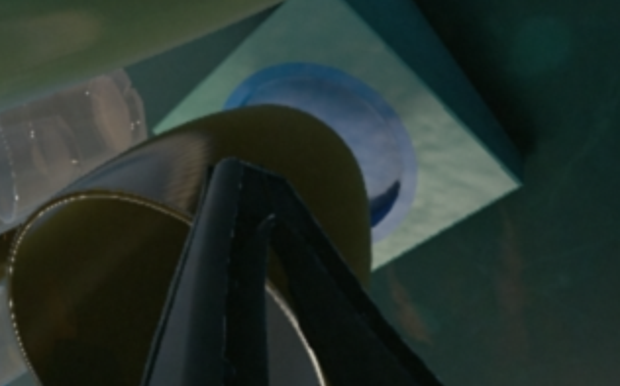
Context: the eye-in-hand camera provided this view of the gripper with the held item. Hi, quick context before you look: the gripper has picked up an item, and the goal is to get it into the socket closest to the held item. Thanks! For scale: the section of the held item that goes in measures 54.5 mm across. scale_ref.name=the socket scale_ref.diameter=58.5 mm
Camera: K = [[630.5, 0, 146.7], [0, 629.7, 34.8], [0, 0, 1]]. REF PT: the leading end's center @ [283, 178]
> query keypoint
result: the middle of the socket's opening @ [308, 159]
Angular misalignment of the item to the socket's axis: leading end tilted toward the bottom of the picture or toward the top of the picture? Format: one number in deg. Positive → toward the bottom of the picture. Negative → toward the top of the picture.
-1

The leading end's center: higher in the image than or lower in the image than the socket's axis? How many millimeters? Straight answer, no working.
higher, 6 mm
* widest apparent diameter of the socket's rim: 184 px
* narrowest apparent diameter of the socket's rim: 152 px
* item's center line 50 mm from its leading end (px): [212, 274]
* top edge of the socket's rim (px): [314, 77]
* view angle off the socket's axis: 30 deg
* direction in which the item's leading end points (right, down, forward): [0.51, -0.26, 0.82]
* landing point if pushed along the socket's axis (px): [309, 144]
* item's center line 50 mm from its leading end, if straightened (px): [211, 269]
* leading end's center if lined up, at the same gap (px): [282, 195]
